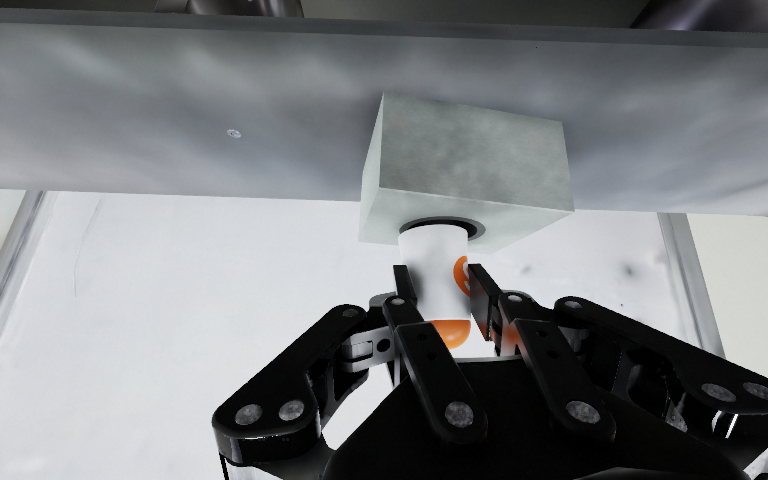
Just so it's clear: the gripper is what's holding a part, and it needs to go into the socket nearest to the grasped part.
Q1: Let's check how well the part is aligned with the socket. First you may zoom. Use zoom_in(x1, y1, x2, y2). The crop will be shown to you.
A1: zoom_in(350, 190, 520, 360)
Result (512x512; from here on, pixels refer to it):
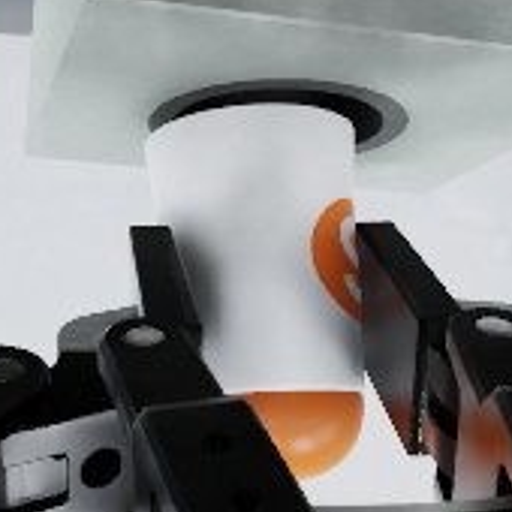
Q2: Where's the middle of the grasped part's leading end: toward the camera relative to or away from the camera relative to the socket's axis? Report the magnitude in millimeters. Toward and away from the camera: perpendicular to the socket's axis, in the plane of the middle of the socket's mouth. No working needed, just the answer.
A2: Toward, 3.0 mm
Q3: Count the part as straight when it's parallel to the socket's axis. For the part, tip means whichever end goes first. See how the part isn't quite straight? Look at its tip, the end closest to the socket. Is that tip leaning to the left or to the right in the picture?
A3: Left
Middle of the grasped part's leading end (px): (247, 141)
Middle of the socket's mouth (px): (275, 126)
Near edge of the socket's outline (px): (276, 88)
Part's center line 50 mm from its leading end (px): (272, 435)
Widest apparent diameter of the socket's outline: 212 px
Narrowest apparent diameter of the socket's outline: 69 px
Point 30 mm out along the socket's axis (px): (277, 292)
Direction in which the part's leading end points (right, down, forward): [-0.03, -0.95, 0.32]
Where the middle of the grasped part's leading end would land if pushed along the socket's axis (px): (247, 121)
